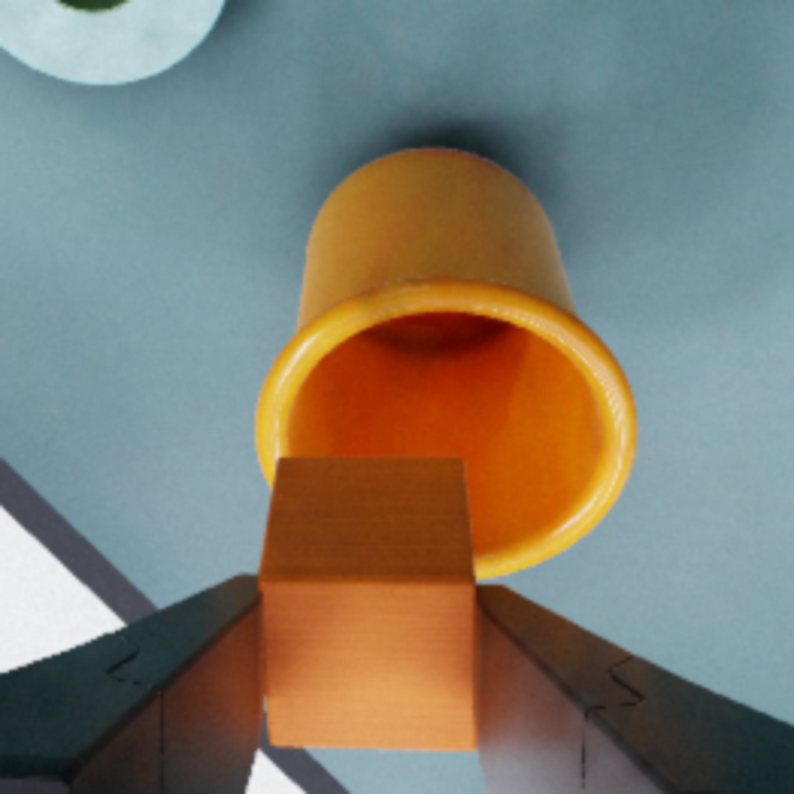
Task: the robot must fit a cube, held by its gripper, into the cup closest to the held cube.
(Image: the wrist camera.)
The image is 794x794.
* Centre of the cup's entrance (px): x=444, y=447
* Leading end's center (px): x=373, y=532
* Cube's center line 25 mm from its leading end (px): x=368, y=667
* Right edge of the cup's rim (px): x=609, y=445
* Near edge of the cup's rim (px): x=441, y=312
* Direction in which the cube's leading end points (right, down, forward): [0.09, -0.30, 0.95]
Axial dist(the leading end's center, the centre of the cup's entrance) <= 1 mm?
No
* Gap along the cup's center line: 22.8 mm
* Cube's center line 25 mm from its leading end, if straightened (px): x=372, y=689
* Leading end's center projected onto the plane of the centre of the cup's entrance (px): x=373, y=423
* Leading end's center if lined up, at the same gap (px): x=452, y=559
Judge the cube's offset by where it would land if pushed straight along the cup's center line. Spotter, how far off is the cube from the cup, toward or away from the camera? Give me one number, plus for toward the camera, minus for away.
+4.9 mm
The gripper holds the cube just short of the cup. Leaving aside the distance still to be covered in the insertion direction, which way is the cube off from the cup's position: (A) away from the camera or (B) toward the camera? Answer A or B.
B
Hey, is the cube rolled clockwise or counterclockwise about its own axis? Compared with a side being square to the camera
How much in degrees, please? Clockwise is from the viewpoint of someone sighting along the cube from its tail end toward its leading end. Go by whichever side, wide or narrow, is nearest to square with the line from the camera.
Counterclockwise, 3.5 degrees
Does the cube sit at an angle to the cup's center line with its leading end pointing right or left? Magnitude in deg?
Right, 0.7 degrees
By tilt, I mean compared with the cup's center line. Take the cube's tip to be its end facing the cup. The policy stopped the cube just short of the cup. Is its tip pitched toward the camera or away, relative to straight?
Its tip is pitched away from the camera.
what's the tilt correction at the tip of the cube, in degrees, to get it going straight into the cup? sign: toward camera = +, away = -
+7.6°
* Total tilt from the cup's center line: 7.7 degrees
